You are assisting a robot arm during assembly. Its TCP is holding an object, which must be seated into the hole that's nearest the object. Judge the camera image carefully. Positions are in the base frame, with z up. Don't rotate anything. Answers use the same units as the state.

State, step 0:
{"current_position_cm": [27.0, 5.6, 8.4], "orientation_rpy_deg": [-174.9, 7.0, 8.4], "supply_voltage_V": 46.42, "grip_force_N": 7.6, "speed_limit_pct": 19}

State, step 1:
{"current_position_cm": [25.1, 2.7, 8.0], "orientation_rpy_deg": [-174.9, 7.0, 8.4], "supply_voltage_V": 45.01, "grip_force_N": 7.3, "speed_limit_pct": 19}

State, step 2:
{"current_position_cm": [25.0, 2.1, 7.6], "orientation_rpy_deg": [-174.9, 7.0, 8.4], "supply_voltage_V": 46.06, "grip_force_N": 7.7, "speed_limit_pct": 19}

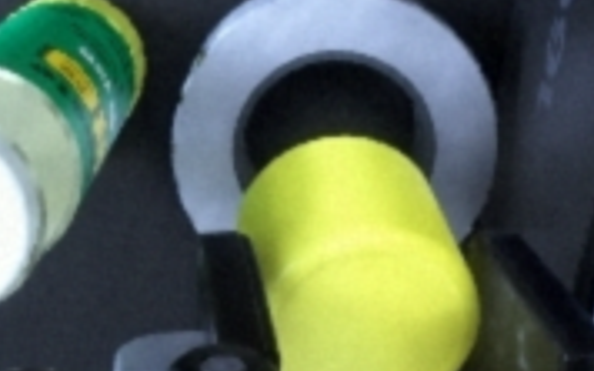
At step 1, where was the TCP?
[25.1, 2.7, 8.0]
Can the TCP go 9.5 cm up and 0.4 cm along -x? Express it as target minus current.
[-0.4, 0.0, 9.5]
